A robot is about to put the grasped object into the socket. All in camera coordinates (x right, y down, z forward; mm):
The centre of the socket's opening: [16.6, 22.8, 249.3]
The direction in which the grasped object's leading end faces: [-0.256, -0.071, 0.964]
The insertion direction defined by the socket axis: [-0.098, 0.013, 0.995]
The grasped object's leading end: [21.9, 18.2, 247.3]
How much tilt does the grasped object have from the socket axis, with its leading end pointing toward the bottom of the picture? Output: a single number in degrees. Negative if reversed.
-5

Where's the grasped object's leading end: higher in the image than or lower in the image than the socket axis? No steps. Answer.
higher

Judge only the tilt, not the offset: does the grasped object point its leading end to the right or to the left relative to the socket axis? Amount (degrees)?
left, 9°

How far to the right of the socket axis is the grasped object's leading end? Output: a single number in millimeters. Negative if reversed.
5.1
